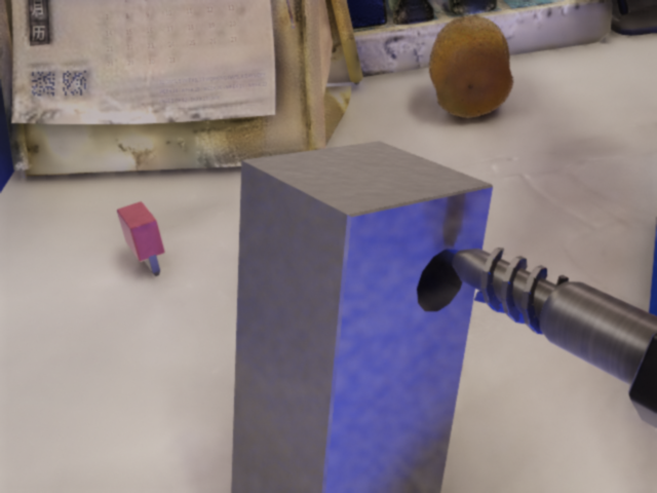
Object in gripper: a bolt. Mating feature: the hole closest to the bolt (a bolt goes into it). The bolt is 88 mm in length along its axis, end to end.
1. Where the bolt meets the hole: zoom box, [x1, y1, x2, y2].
[390, 130, 650, 390]
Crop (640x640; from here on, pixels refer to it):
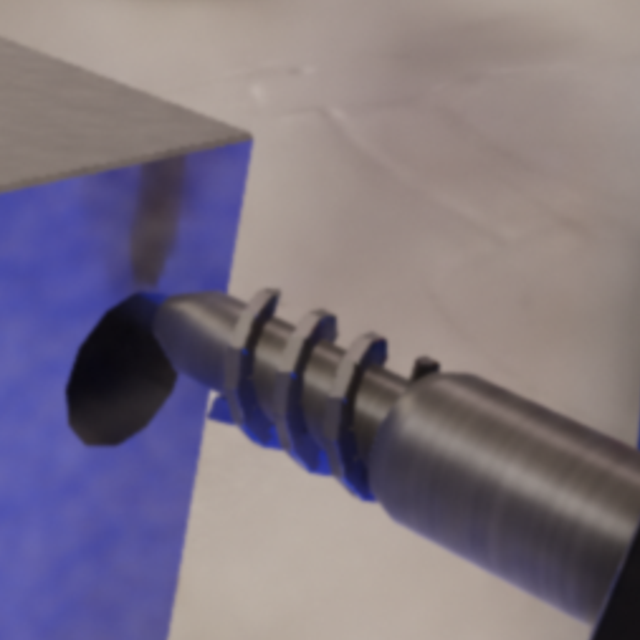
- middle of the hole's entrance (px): (127, 370)
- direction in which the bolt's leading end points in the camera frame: [-0.63, -0.36, 0.69]
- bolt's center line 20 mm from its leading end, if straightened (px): (350, 407)
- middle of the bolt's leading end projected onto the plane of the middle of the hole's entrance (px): (141, 303)
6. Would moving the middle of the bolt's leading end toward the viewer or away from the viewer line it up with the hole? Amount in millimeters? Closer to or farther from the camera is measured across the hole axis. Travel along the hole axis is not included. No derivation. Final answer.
3 mm away
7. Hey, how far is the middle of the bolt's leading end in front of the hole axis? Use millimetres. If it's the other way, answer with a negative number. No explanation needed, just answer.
3
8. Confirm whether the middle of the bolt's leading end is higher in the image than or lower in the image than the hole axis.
higher
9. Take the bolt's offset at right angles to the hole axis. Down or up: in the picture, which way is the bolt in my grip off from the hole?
up
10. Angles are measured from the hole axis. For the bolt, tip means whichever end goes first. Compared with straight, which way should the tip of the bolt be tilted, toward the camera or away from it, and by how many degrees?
Away from the camera, 2°
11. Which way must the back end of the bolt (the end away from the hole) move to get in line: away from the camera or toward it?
Toward it
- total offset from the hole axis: 7 mm
